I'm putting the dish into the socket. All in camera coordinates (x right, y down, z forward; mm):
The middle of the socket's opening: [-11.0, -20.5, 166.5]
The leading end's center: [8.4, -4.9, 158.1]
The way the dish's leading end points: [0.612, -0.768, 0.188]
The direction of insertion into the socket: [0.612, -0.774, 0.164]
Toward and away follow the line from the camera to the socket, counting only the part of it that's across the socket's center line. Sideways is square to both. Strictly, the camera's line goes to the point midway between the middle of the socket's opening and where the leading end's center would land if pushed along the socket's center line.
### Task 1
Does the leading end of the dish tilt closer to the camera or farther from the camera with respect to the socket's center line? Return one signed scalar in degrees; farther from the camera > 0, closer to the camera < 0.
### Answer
1.4
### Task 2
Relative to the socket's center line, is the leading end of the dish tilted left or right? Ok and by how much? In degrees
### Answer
right, 0.3°
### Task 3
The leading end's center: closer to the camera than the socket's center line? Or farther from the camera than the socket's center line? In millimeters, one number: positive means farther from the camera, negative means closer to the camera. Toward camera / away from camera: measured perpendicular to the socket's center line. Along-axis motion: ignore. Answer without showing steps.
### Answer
-10
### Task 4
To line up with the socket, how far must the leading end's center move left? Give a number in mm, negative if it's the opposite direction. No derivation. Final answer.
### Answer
24
